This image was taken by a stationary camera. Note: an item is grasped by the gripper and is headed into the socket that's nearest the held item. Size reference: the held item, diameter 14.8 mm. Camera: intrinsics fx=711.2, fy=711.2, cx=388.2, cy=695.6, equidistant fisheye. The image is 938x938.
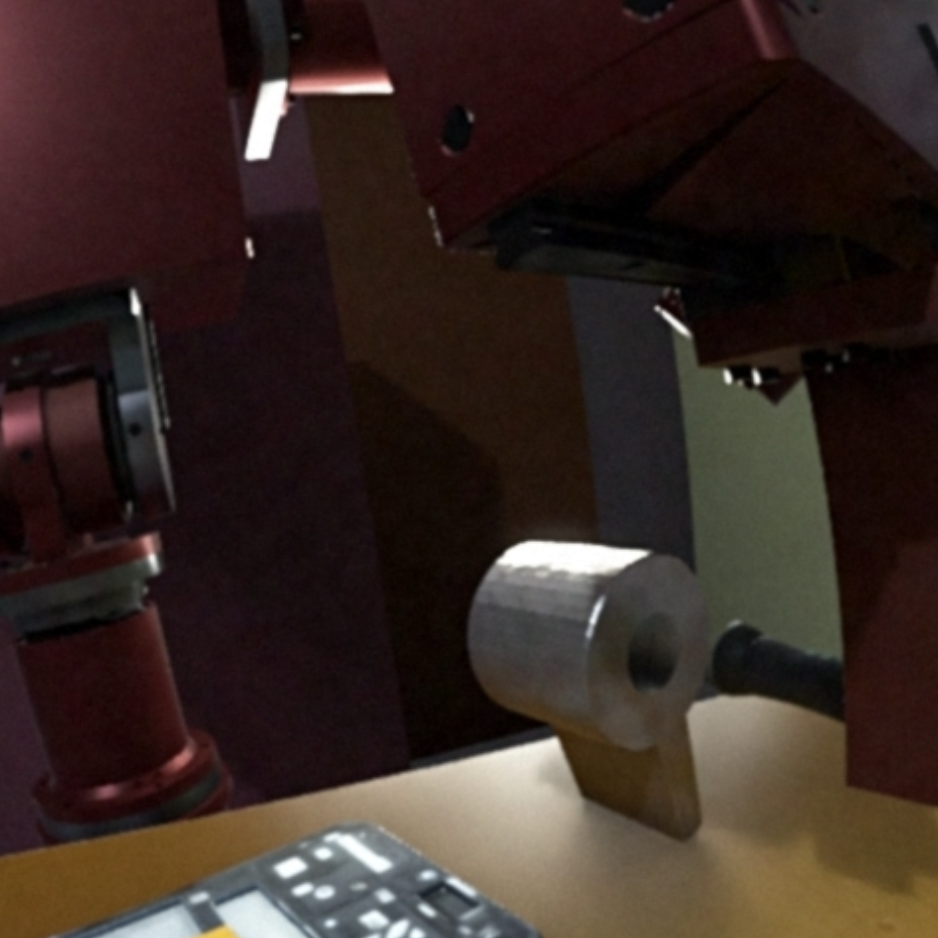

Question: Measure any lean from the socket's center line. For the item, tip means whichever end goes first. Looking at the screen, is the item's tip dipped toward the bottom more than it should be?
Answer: No
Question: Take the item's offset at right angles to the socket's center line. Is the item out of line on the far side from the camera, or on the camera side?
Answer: On the far side from the camera, 10.8 mm.
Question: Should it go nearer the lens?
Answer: Yes
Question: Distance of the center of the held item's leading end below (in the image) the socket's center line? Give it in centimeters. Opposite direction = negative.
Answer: -0.26
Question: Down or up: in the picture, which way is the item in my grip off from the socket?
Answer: up
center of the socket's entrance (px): (654,654)
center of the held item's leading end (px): (724,656)
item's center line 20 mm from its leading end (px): (810,680)
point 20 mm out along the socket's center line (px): (738,673)
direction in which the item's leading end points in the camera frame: [-0.50, -0.26, 0.83]
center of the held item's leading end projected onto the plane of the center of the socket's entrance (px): (687,648)
